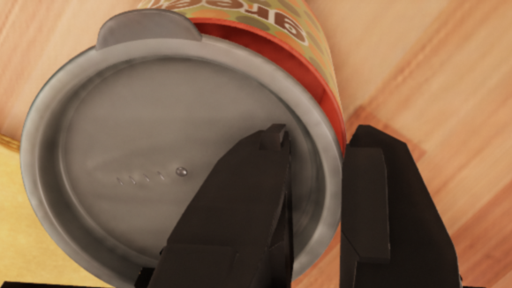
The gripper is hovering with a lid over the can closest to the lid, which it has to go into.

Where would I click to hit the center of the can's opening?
(208, 154)
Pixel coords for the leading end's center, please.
(187, 172)
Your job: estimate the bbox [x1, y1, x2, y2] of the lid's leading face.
[57, 48, 319, 271]
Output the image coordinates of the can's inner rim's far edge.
(182, 256)
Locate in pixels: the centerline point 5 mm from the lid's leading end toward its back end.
(183, 186)
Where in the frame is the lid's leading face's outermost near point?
(215, 53)
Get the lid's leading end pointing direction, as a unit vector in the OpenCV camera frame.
[0.06, -0.52, 0.85]
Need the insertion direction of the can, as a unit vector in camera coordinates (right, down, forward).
[0.02, -0.50, 0.87]
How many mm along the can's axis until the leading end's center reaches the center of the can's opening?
10.5 mm
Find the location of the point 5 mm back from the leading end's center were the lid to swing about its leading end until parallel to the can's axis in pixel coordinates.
(184, 185)
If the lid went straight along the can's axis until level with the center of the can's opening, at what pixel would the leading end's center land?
(194, 149)
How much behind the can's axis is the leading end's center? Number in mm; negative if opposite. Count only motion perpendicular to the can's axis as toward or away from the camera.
-0.5
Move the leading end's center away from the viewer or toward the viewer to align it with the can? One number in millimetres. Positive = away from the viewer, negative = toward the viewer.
0.5
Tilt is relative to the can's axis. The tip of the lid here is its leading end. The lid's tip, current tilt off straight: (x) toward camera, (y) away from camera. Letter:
x
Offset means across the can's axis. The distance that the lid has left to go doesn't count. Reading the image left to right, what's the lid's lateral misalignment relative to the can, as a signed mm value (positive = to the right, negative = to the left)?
-3.3 mm
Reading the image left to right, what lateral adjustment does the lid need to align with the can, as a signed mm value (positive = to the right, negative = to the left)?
+3.3 mm
